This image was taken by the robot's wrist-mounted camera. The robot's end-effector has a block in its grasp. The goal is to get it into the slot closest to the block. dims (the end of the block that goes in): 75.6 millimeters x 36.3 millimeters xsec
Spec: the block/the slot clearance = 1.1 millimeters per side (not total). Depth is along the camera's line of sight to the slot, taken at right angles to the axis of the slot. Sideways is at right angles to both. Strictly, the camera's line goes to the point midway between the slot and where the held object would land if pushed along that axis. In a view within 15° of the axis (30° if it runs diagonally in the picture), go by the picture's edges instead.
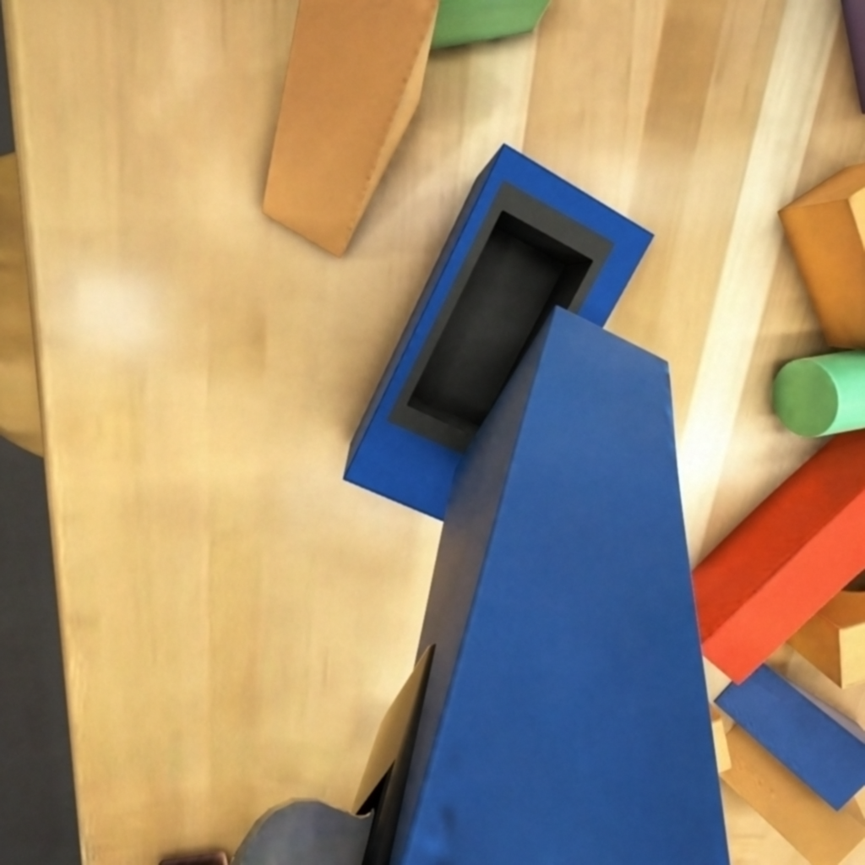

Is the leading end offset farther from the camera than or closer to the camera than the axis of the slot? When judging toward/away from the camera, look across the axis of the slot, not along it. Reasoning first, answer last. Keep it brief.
Leading end at x=546, y=421, slot at x=498, y=334
Gap along the axis ≈ 27.7 mm
Pushed straight in, it lands at x=523, y=404
Its miss has a component of 57.4 px farther from the camera
Scale that way ≈ 2.53 px/mm
Offset = 57.4 / 2.53 = 22.7 mm
So: Farther
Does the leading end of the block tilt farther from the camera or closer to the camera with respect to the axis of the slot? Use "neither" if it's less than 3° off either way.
Farther
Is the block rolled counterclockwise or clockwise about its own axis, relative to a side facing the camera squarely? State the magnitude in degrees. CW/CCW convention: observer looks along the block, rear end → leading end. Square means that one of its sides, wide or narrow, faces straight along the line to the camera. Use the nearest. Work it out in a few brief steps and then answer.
Across its leading end, its midline runs from x=498, y=396 to x=594, y=446
Square to the camera, that would run from x=493, y=411 to x=602, y=432
So it's rolled about 20° clockwise
So: 20° clockwise
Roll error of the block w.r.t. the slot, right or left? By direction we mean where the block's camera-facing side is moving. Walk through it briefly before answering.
Across its leading end, its midline runs from x=498, y=396 to x=594, y=446
Matched to the slot, that would run from x=499, y=395 to x=593, y=448
So it's rolled about 2° left
So: Left
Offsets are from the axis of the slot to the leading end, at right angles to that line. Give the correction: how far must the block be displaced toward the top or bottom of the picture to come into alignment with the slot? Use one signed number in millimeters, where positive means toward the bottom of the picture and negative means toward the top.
-18.3 mm
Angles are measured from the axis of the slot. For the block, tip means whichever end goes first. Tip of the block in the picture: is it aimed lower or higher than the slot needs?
higher
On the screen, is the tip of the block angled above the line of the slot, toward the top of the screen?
Yes
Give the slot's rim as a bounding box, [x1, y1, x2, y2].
[406, 208, 593, 446]
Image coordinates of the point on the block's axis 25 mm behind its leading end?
x=536, y=468
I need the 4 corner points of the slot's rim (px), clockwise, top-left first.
x=502, y=208, x=593, y=260, x=494, y=446, x=406, y=405
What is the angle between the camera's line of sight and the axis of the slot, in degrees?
14
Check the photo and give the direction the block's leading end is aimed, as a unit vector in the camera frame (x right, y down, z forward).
[0.30, -0.57, 0.77]
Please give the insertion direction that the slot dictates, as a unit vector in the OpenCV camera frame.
[-0.10, -0.26, 0.96]
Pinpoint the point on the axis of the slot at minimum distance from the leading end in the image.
x=517, y=340
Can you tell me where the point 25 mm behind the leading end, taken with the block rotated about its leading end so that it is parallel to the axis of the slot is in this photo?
x=574, y=442
